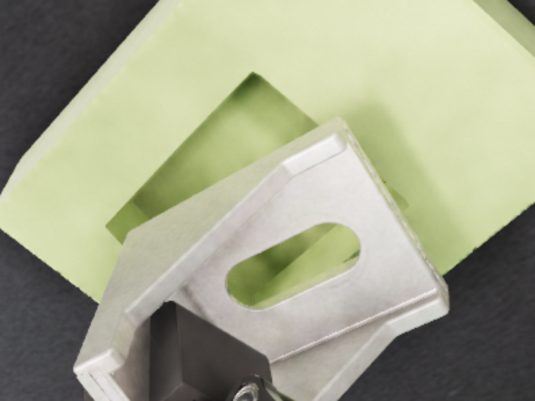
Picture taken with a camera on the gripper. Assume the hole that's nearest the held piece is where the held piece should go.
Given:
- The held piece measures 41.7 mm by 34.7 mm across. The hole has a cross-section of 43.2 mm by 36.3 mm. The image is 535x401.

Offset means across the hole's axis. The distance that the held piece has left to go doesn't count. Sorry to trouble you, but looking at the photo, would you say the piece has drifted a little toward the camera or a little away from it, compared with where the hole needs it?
toward
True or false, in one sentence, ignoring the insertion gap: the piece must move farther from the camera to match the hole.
True, it must move farther from the camera.
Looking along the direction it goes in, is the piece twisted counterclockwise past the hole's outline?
No.
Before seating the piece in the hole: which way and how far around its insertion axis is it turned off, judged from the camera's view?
clockwise 16°
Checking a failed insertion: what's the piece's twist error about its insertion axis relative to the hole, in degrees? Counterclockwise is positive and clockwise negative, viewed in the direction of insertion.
-16°
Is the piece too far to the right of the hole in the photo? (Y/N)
Y
